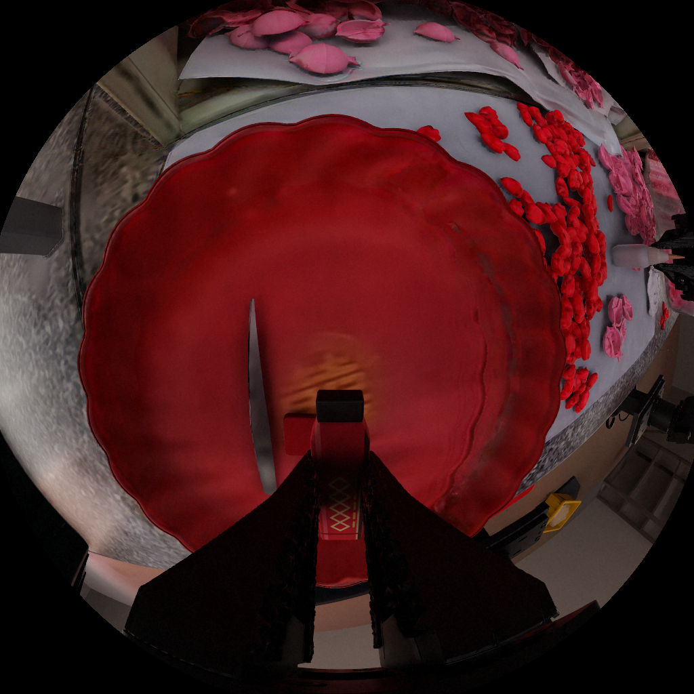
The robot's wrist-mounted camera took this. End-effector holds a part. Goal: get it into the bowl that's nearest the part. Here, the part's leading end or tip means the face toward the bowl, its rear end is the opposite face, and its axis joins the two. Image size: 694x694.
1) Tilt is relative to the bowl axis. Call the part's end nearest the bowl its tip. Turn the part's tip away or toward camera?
away
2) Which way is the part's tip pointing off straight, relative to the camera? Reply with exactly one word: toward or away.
toward
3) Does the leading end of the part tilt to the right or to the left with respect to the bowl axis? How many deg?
right, 6 degrees
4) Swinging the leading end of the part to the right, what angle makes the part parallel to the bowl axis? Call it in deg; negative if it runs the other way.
-6
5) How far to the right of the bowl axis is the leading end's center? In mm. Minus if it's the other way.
0
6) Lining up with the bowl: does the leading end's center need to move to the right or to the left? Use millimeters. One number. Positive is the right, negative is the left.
0
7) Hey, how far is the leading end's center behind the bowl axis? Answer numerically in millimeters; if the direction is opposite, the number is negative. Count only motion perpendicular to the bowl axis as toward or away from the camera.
9
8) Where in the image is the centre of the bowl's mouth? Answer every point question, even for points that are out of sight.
(335, 447)
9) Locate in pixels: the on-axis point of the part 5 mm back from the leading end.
(340, 485)
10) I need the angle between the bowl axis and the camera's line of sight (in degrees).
34 degrees
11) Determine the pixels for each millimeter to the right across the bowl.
2.6
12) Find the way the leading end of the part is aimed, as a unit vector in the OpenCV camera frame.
[-0.02, -0.30, 0.95]
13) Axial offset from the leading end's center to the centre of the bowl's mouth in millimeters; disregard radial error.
7 mm
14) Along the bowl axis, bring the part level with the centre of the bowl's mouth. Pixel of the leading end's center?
(338, 465)
